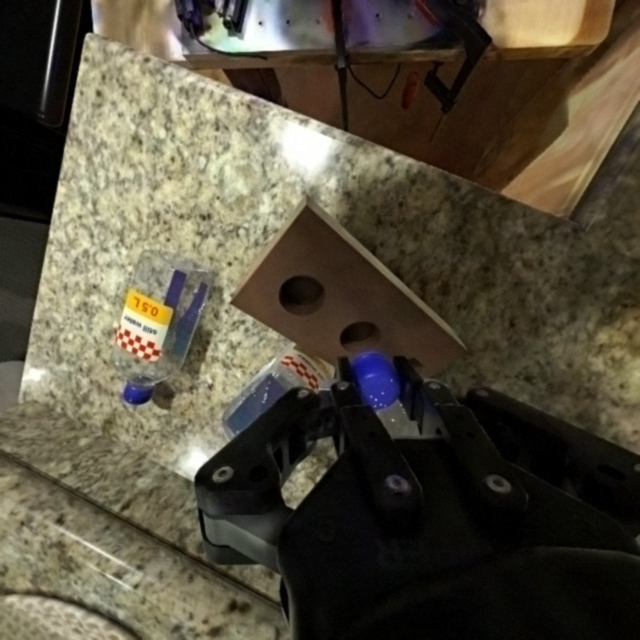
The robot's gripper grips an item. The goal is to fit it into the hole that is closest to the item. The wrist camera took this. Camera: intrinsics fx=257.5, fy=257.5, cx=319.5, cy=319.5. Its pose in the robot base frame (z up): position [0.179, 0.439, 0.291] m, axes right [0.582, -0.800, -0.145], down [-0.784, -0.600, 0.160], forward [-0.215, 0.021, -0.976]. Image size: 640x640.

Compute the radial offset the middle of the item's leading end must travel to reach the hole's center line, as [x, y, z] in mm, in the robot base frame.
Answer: [-3.9, -3.6, -2.8]
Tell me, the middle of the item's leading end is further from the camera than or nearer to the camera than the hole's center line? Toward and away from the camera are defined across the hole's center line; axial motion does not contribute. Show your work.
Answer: Leading end at (369, 369), hole at (360, 338)
Gap along the axis ≈ 38.5 mm
Pushed straight in, it lands at (359, 332)
Its miss has a component of 5.8 px nearer to the camera
Scale that way ≈ 0.99 px/mm
Offset = 5.8 / 0.99 = 5.9 mm
So: nearer
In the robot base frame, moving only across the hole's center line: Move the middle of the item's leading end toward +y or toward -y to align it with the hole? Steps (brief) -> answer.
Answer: Move to the right ≈ -0.7 mm, along [0.79, -0.62, -0.05]
Move further from the camera ≈ 5.9 mm, along [-0.56, -0.68, -0.47]
y: -0.7 × -0.62 + 5.9 × -0.68 = -3.6 mm
So: -y
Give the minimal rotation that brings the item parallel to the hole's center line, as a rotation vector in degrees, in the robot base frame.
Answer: [6, -5, 0]
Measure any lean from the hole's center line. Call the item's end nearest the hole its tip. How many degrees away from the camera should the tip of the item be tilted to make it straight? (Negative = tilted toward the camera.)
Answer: -8°
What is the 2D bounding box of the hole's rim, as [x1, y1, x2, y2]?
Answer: [339, 321, 380, 353]
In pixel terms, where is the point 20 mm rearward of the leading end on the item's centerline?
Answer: (375, 390)
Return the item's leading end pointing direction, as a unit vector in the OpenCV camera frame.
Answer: [0.00, -0.46, 0.89]
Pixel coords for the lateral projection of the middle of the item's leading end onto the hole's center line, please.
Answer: (370, 375)
